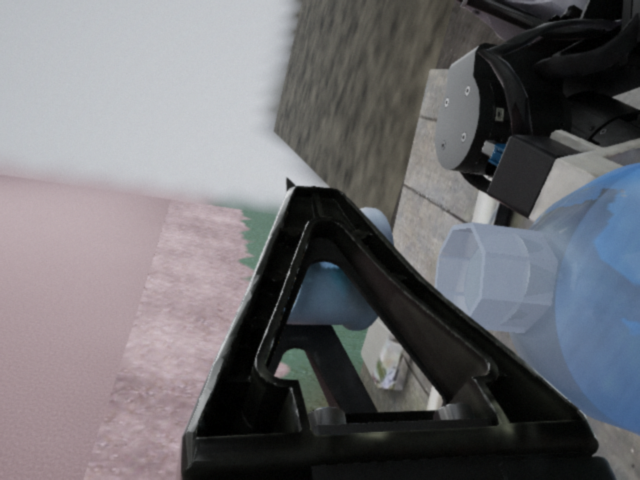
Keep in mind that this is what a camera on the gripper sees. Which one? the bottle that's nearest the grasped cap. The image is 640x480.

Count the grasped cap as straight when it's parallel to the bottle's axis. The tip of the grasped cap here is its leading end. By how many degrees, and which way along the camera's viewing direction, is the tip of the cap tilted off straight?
8° away from the camera
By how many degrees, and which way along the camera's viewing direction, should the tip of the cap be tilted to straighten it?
8° toward the camera
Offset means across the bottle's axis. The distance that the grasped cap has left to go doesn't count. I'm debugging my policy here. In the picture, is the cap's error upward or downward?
Downward
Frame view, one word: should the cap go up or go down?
up
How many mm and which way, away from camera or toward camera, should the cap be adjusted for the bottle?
9.4 mm toward the camera.
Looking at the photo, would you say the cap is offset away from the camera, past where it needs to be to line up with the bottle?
Yes
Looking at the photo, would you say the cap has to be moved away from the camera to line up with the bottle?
No
